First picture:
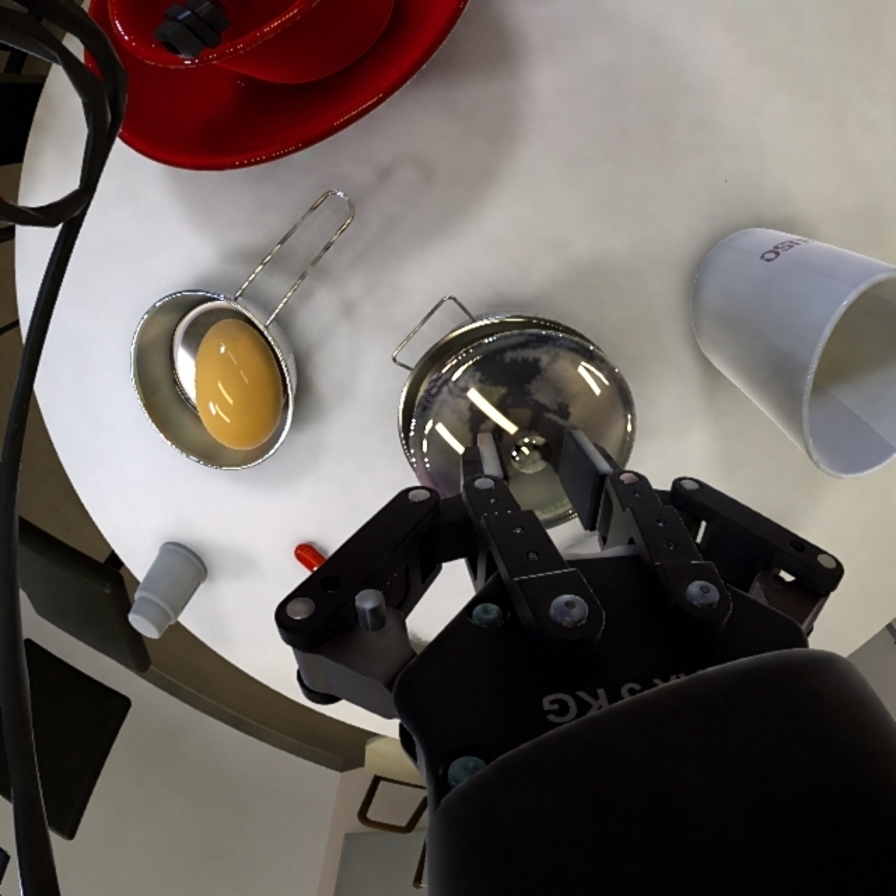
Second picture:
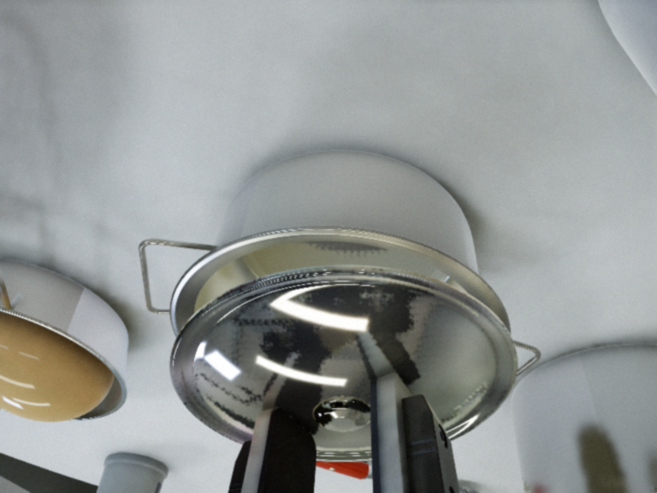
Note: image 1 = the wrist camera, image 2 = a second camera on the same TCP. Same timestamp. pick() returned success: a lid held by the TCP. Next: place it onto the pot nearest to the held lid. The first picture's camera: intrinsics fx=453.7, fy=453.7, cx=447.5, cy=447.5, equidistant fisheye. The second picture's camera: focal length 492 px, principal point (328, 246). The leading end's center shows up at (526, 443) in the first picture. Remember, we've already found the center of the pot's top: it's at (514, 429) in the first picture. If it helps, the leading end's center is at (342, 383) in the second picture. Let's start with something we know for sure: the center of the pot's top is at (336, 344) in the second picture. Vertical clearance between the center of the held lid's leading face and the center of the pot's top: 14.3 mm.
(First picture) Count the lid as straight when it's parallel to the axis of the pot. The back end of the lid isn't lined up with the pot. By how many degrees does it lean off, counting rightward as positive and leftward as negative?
+6°
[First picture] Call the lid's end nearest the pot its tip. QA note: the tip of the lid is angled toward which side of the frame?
Left
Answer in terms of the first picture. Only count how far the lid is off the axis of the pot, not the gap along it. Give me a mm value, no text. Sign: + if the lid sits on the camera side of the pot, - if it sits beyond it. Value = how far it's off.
1
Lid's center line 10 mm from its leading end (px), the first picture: (531, 456)
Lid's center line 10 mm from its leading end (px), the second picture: (343, 417)
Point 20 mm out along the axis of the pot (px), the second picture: (330, 408)
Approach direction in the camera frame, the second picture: [0.09, -0.73, 0.68]
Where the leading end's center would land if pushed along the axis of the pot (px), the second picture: (345, 338)
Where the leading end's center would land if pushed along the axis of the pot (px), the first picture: (524, 425)
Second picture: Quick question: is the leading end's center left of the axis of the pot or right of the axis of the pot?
Right
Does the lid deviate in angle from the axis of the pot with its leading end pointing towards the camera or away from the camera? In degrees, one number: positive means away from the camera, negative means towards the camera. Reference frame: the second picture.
4
